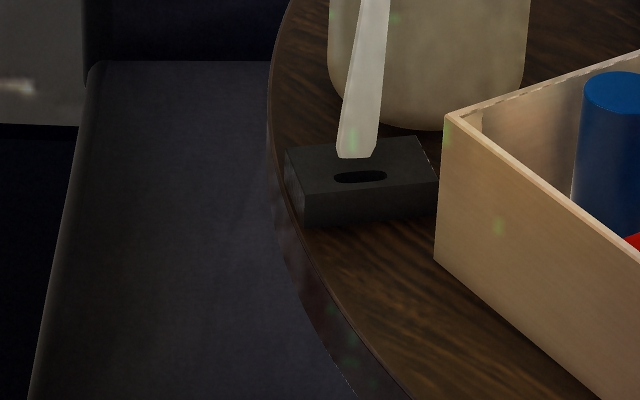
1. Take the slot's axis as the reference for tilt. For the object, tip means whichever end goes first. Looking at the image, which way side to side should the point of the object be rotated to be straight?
Right
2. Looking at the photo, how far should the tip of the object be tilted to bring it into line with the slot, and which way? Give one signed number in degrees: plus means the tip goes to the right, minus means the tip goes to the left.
4°
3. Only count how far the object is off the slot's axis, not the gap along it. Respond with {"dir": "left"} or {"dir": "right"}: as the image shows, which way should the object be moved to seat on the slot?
{"dir": "right"}
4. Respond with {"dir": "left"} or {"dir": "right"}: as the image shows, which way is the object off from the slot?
{"dir": "left"}
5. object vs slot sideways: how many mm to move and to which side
2.6 mm, right
